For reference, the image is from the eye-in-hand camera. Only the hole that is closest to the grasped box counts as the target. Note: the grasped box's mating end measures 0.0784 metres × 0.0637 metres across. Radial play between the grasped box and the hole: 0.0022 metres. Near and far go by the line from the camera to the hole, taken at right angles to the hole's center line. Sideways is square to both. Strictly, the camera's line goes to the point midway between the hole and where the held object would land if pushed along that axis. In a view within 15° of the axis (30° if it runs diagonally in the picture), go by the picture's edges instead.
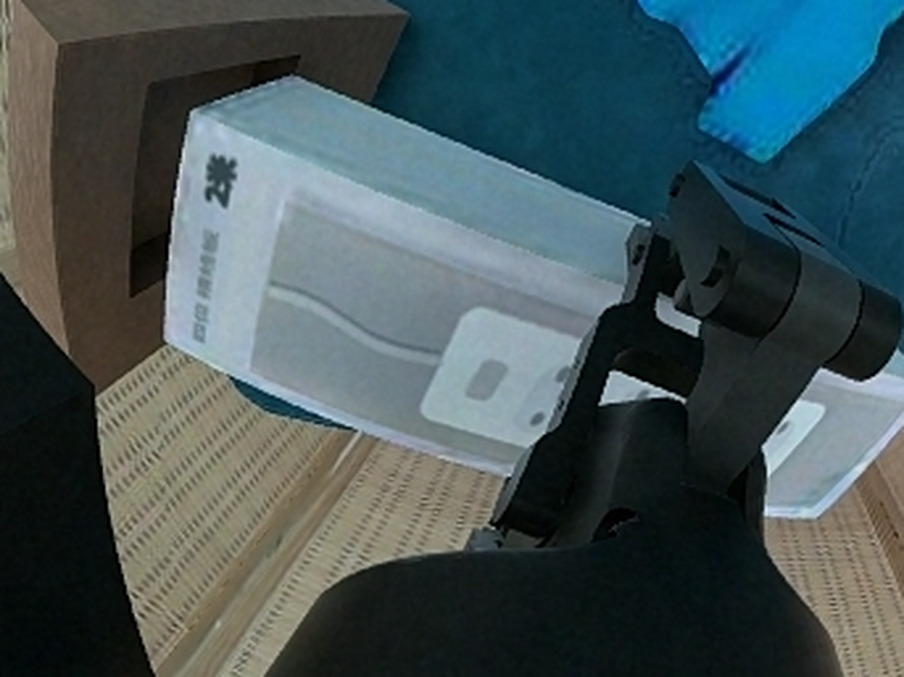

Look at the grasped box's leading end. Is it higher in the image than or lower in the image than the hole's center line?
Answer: lower
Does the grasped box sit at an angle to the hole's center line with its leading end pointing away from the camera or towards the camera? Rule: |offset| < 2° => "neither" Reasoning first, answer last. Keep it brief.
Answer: If it were straight, the grasped box would be seen about 61° from end-on
It's seen about 68° from end-on
Its back end leans 68 - 61 = 7° away from the camera, so its leading end points towards the camera
Answer: towards
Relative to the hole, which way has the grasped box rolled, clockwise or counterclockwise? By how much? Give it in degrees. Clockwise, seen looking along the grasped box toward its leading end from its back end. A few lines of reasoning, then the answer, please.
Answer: Across its leading end, its midline runs from (207, 292) to (247, 87)
Matched to the hole, that would run from (213, 286) to (240, 90)
So it's rolled about 6° clockwise
Answer: clockwise, 6°
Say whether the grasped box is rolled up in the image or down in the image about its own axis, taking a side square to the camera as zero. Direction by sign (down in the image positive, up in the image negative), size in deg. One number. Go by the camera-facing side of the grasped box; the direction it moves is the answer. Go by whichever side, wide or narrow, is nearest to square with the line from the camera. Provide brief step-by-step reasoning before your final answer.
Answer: Across its leading end, its midline runs from (207, 292) to (247, 87)
Square to the camera, that would run from (179, 310) to (272, 94)
So it's rolled about 32° down in the image
Answer: 32
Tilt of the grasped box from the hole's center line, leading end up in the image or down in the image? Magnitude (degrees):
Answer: down, 13°
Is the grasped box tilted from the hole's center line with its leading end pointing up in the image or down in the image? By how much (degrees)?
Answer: down, 13°
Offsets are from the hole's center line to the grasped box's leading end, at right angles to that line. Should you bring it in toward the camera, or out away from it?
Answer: Out away from it
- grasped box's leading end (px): (221, 200)
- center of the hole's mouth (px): (208, 174)
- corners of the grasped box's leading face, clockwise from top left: (187, 108), (290, 73), (245, 254), (162, 341)
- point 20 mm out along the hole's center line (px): (247, 207)
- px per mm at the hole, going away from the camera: 1.5
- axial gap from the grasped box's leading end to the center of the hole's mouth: 12.6 mm
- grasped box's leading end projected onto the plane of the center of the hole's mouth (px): (197, 179)
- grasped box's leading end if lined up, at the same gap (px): (232, 194)
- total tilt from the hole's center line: 15°
